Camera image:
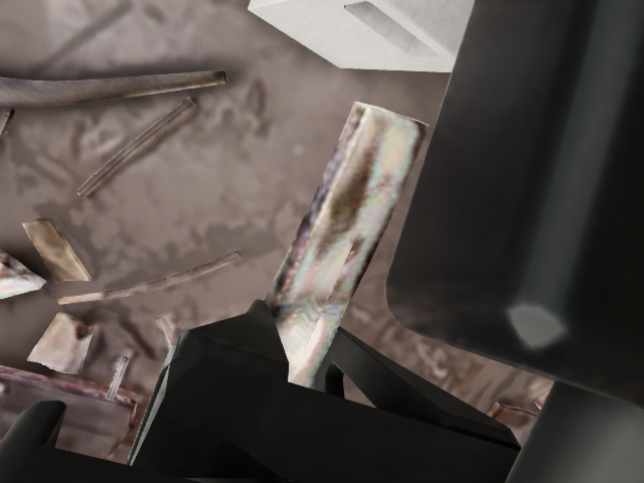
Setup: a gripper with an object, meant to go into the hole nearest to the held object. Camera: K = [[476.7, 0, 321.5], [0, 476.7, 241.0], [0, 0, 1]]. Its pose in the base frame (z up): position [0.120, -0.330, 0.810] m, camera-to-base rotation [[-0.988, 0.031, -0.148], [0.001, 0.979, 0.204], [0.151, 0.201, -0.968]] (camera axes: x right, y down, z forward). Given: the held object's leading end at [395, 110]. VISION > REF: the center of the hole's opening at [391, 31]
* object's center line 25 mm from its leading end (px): [359, 192]
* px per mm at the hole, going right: 3.8
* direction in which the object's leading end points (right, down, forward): [0.37, -0.87, -0.31]
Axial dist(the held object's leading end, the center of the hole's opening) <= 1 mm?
no
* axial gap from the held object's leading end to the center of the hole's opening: 17.8 mm
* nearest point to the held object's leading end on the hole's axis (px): [363, 94]
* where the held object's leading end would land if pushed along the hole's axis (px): [423, 49]
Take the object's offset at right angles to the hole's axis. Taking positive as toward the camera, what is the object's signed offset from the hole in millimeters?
-1.8 mm
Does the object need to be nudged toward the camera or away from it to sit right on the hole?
Toward it
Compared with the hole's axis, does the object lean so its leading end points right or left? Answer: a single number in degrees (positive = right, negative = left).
-2
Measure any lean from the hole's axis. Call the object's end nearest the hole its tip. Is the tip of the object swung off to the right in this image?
No.
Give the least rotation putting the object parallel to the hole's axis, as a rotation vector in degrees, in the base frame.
[9, -4, -4]
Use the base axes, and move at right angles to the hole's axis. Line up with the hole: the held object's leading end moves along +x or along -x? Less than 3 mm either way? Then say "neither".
+x
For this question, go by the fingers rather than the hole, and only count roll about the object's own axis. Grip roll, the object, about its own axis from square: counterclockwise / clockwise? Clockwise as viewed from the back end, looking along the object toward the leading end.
clockwise
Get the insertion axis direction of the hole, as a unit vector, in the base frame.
[-0.42, -0.91, 0.00]
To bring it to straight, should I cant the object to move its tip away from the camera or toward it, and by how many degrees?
Tip away from the camera, 11°
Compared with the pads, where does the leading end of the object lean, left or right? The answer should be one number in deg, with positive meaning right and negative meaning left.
-2
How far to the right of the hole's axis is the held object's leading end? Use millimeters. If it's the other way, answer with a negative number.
9.7
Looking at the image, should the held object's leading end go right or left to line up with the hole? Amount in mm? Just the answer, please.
9.7 mm left
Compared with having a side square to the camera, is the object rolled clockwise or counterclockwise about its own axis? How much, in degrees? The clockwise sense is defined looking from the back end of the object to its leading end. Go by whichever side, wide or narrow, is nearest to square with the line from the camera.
35° clockwise
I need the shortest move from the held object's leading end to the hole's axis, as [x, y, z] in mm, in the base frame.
[9.0, -4.2, -0.3]
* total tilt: 11°
